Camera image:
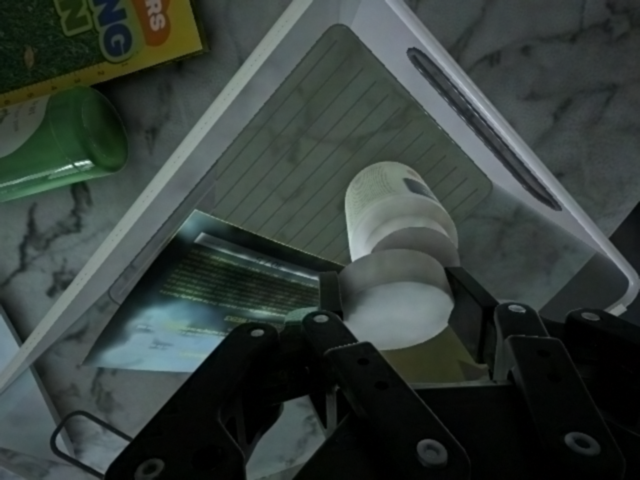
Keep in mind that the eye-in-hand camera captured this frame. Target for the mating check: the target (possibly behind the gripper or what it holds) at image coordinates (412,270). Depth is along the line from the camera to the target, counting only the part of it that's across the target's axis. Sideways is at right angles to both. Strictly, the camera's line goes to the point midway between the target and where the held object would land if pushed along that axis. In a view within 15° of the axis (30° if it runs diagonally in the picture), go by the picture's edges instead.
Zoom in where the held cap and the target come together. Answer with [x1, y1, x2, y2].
[280, 140, 540, 400]
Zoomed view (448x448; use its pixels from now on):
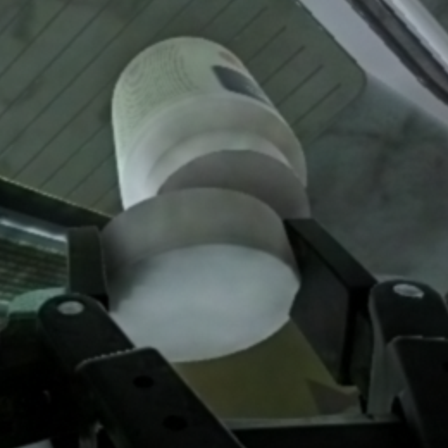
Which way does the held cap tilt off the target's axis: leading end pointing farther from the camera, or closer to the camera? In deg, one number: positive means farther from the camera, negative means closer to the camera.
-20
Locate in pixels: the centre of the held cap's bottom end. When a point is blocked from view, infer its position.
[186, 254]
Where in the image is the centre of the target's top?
[228, 224]
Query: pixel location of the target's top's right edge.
[309, 199]
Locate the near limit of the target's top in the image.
[206, 153]
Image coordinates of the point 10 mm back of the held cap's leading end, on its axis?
[193, 288]
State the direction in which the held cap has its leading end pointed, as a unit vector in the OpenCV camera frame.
[-0.04, -0.70, 0.71]
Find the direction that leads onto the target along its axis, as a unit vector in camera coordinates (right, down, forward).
[0.02, -0.41, 0.91]
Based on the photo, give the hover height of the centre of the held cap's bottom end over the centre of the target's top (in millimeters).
9.9
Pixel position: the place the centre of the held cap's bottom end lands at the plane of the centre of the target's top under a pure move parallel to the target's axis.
[181, 234]
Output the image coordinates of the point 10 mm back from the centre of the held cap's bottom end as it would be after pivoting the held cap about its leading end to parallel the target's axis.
[192, 277]
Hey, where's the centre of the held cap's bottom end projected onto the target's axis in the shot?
[236, 244]
